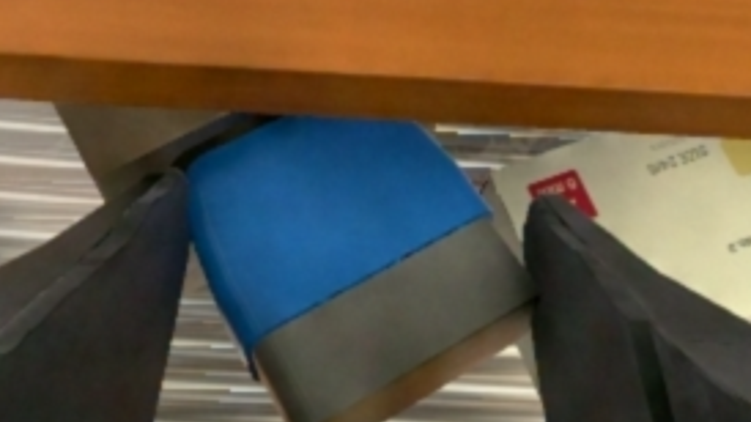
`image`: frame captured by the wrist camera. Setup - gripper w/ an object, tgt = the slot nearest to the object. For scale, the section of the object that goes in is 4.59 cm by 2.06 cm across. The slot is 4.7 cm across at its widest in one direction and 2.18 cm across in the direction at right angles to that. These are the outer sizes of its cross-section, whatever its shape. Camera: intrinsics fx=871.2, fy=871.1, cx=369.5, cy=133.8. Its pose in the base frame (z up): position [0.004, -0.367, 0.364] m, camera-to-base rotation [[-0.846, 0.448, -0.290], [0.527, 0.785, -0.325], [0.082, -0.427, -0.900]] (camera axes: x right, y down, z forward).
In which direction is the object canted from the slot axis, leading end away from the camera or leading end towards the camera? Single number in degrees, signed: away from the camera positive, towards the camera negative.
10

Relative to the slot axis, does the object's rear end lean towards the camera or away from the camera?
towards

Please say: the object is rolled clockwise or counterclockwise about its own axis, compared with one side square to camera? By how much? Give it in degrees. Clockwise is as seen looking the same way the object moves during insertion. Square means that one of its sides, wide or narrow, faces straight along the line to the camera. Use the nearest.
12° clockwise

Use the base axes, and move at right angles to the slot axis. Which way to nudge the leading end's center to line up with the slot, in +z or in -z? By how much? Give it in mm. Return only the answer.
0.7 mm +z

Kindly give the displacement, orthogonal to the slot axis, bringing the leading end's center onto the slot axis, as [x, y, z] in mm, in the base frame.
[-3.8, 0.0, 0.7]

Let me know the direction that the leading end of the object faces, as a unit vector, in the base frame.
[-0.03, -0.99, -0.16]
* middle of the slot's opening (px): (290, 125)
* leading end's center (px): (277, 143)
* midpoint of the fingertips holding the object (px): (359, 174)
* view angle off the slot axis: 68°
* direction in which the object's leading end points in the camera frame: [-0.51, -0.72, 0.48]
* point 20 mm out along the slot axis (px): (346, 213)
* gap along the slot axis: 1.8 mm
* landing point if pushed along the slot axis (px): (272, 136)
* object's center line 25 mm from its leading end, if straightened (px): (347, 256)
